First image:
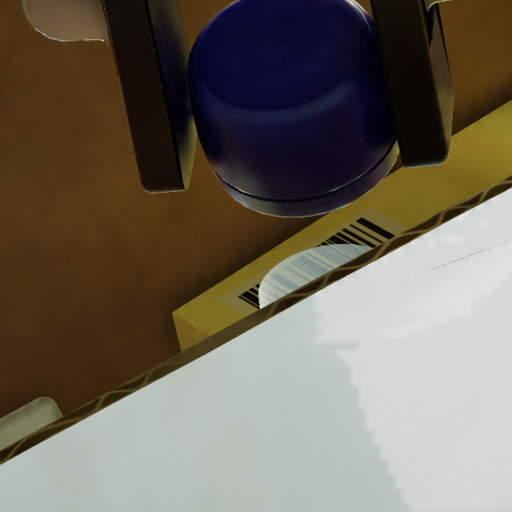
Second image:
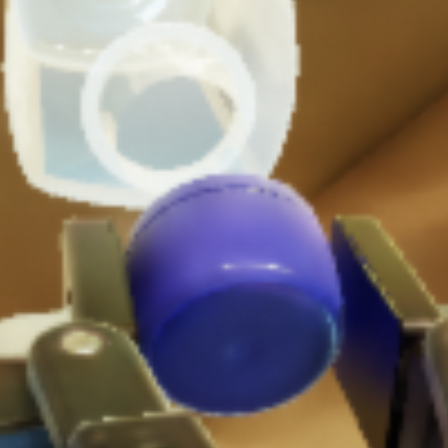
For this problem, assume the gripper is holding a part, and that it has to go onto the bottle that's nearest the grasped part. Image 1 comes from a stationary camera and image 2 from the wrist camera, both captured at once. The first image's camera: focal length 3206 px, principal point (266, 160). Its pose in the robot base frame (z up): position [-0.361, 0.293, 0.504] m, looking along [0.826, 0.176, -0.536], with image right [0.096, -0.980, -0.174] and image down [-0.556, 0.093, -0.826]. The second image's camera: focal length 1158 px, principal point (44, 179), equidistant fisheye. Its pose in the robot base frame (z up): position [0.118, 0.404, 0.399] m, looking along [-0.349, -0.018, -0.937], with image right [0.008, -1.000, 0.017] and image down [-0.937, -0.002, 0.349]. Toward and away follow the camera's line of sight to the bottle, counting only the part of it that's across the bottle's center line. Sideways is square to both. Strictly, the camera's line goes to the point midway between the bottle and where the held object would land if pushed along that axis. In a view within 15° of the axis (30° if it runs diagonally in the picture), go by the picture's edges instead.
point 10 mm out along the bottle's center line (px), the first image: (317, 233)
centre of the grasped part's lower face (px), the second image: (222, 250)
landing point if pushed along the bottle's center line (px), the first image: (341, 309)
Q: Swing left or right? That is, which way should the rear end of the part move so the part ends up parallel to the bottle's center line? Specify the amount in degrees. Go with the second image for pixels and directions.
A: right, 6°
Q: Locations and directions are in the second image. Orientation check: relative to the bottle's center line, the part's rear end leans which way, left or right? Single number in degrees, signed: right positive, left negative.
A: -6
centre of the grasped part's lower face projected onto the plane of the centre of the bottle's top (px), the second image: (194, 178)
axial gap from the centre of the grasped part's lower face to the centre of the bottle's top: 31.5 mm
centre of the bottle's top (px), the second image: (180, 139)
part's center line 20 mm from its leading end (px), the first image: (282, 57)
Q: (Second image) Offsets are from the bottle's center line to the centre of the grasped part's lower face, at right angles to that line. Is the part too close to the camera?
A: No.
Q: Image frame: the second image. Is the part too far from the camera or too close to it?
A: Too far from the camera, by 7.7 mm.
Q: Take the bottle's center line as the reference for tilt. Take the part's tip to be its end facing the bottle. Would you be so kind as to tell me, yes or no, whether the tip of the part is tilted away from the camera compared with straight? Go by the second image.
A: No
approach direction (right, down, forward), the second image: [-0.02, -0.35, 0.94]
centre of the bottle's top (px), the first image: (327, 284)
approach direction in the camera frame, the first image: [0.17, 0.83, 0.54]
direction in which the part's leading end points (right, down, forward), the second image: [-0.01, -0.58, 0.82]
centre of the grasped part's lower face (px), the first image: (308, 145)
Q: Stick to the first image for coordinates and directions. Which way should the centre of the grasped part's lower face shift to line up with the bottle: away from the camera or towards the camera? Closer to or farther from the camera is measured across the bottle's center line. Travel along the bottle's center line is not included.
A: away
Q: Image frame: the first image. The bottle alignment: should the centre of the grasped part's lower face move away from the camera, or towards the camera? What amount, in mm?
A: away, 7.6 mm
